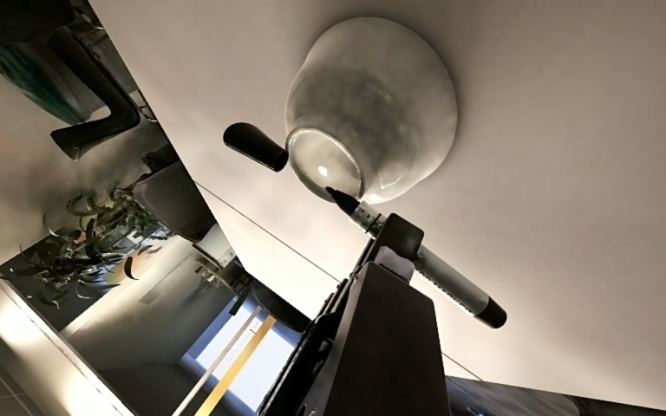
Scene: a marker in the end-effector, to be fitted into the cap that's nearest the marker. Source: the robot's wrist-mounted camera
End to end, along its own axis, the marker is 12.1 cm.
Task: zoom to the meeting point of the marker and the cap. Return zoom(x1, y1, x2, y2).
zoom(250, 110, 370, 230)
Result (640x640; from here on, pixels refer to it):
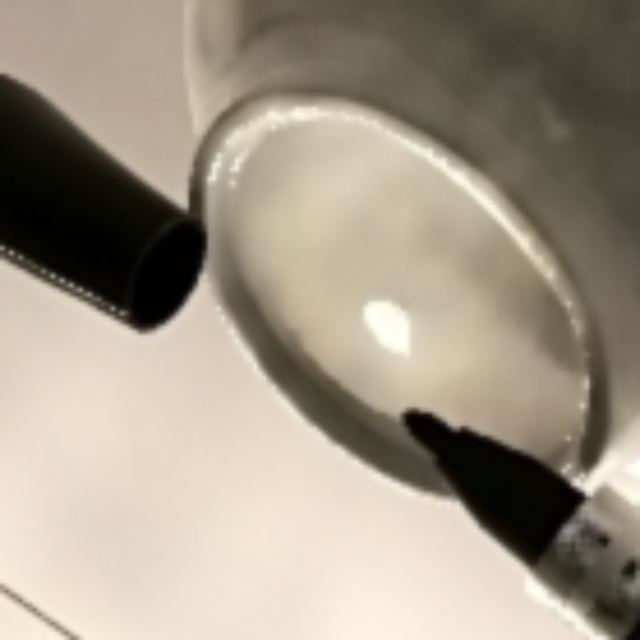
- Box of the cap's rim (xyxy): [131, 222, 202, 325]
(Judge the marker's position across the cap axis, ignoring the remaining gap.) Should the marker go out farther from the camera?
No
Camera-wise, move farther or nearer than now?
Nearer
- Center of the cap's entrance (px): (167, 274)
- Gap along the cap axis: 33 mm
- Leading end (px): (403, 412)
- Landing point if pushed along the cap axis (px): (177, 283)
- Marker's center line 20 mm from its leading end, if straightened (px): (549, 496)
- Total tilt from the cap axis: 8°
